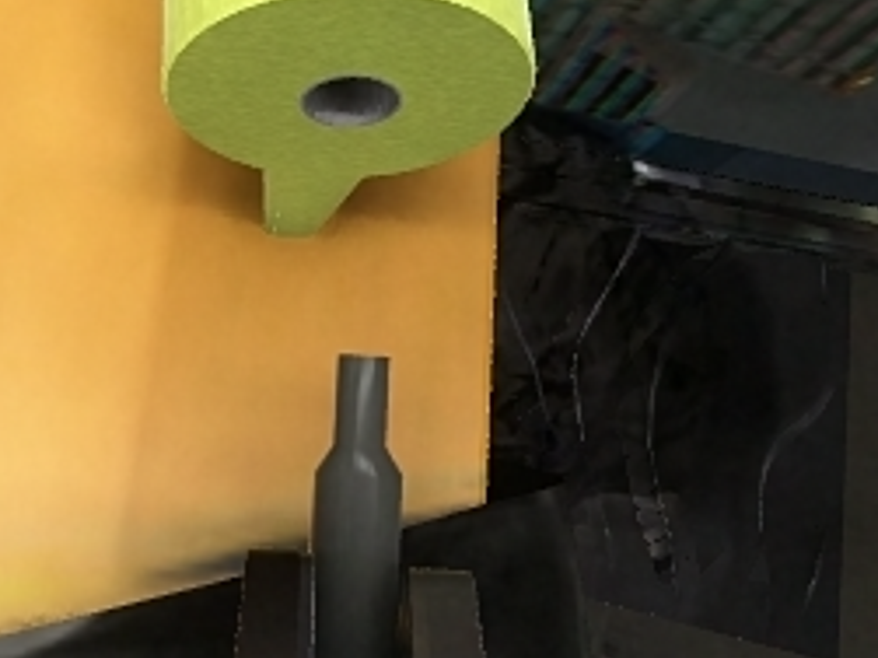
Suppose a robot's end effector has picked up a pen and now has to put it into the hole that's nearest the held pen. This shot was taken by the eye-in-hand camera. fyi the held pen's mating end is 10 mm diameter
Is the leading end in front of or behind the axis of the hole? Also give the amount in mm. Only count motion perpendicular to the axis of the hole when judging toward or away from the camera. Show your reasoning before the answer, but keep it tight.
Leading end at (363, 355), hole at (351, 102)
Gap along the axis ≈ 30.5 mm
Pushed straight in, it lands at (351, 113)
Its miss has a component of 10.5 px away from the viewer
Scale that way ≈ 4.1 px/mm
Offset = 10.5 / 4.1 = 2.6 mm
Answer: Behind, 2.6 mm
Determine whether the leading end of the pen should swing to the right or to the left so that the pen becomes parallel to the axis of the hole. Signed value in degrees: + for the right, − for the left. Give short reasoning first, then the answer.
Leading end at (363, 355)
30 mm back along its center line: (350, 629)
If it were straight, that would be at (378, 641)
The difference has a component of 28.2 px to the left
At about 9.41 px/mm, that's 28.2 / 9.41 = 3.0 mm
Its back end leans asin(3.0 / 30) = 6° that way, so its leading end points to the right
Answer: -6
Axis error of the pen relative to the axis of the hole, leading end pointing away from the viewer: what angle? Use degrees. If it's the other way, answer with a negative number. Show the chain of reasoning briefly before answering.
If it were straight, the pen would be seen about 78° from end-on
It's seen about 89° from end-on
Its back end leans 89 - 78 = 11° away from the viewer, so its leading end points toward the viewer
Answer: -11
